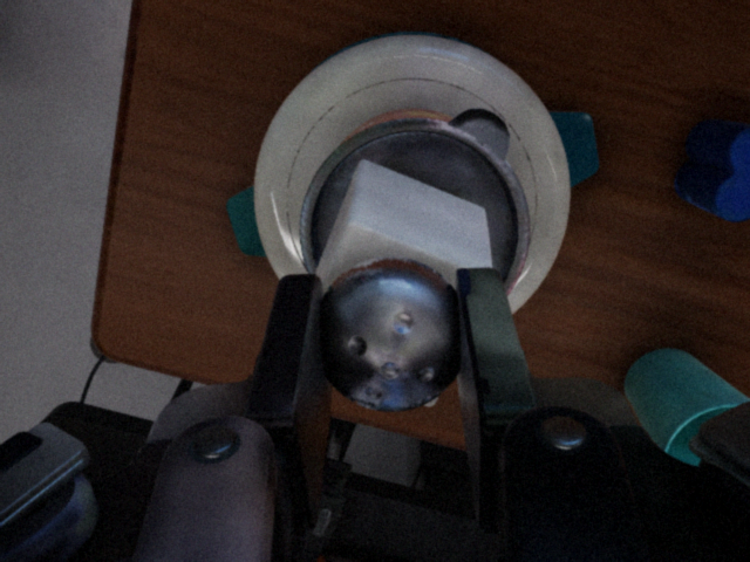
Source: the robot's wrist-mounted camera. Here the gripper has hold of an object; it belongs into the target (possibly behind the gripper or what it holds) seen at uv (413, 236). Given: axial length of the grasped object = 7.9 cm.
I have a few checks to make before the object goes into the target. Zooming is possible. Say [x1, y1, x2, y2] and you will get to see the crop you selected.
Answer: [180, 20, 640, 480]
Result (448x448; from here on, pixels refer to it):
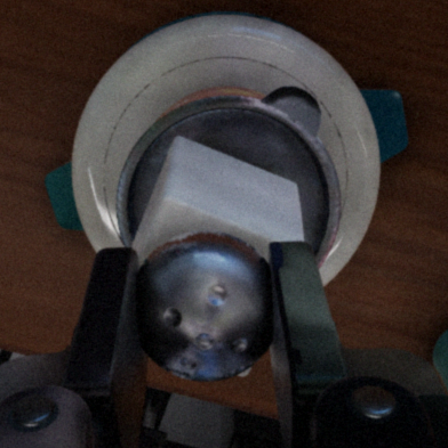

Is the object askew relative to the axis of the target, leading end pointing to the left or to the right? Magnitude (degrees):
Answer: 0°

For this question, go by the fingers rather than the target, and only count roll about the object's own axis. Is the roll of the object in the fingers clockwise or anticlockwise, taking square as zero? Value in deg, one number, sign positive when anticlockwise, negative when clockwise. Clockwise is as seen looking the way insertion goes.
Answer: -25

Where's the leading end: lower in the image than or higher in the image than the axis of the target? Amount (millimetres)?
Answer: higher, 0.6 mm

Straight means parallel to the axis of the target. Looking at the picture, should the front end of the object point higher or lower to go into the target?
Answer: higher

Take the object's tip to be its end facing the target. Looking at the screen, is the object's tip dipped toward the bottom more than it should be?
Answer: Yes

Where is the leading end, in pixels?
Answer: (212,218)

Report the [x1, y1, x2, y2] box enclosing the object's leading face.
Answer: [129, 133, 298, 297]

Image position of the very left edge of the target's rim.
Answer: (127,210)

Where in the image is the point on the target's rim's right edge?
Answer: (329,212)

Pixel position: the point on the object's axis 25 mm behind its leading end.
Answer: (210,241)

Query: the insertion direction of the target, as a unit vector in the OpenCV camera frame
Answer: [0.05, -0.31, 0.95]

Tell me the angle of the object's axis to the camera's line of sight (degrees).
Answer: 12°

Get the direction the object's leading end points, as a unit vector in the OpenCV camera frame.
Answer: [0.05, -0.27, 0.96]

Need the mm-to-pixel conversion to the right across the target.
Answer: 3.5

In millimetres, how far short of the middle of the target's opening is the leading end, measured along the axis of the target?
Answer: Hard to tell when looking along the axis: probably 0 to 16 mm. A look from the side would settle it.

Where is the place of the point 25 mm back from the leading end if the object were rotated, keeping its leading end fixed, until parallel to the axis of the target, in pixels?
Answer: (211,245)
